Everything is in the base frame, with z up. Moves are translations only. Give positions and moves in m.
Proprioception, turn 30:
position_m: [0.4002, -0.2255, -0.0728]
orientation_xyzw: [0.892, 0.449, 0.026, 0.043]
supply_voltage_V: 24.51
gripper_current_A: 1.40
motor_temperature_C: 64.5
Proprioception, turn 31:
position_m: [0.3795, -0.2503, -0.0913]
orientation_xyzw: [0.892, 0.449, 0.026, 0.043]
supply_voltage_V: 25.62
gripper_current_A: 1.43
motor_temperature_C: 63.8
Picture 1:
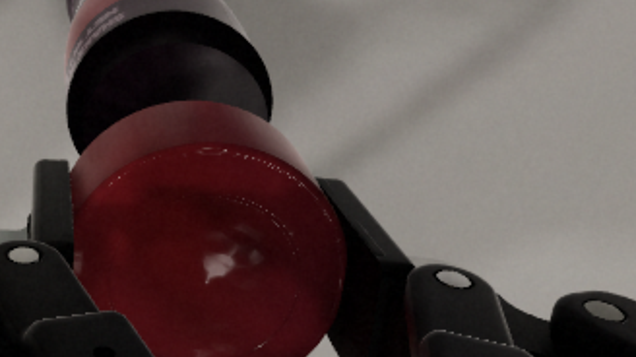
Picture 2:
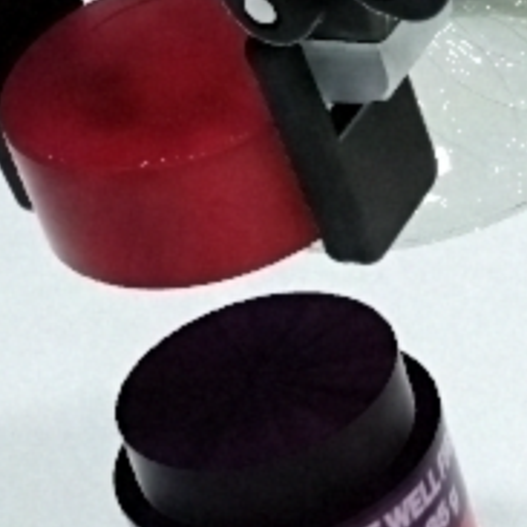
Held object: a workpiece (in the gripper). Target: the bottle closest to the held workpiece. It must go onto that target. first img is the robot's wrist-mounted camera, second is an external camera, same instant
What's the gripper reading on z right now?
-0.0913
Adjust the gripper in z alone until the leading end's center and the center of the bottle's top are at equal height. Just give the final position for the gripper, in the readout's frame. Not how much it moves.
[0.3795, -0.2503, -0.1240]
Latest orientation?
[0.892, 0.449, 0.026, 0.043]
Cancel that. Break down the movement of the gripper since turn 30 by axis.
[-0.0207, -0.0248, -0.0185]
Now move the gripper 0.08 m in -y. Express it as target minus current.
[0.0000, -0.0800, 0.0000]
